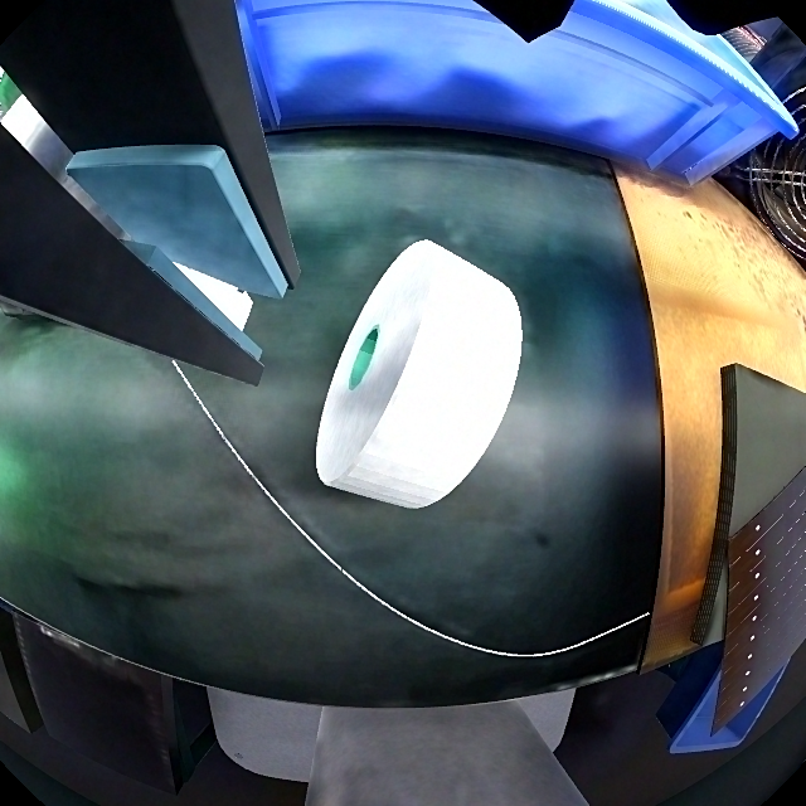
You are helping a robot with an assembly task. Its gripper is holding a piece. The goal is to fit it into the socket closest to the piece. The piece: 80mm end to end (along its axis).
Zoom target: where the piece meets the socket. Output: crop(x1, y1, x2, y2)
crop(230, 220, 470, 460)
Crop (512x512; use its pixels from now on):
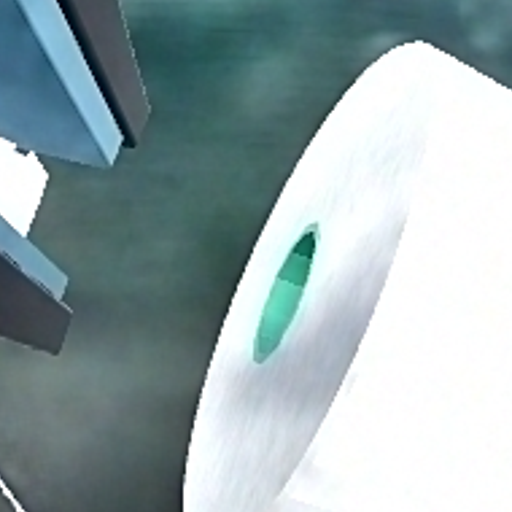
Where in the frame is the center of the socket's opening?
(284,292)
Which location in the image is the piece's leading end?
(29,217)
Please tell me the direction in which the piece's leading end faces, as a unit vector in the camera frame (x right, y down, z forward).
[0.81, 0.31, 0.51]
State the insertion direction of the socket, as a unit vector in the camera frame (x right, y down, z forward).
[0.87, 0.34, 0.36]
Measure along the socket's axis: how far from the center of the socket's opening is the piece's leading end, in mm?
26.9 mm
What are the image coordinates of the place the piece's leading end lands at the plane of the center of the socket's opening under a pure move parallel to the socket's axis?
(278,317)
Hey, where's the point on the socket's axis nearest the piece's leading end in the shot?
(42,193)
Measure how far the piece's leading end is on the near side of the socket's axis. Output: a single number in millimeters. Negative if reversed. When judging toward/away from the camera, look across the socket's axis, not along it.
1.9
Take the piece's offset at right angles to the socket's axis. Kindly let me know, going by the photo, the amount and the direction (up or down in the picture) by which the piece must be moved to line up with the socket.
Up, 2.6 mm
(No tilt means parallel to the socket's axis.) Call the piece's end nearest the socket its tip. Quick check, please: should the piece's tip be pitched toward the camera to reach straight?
Yes
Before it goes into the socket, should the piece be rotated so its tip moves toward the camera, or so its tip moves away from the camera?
It should be rotated so its tip moves toward the camera.
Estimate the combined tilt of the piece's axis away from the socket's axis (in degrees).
9.4
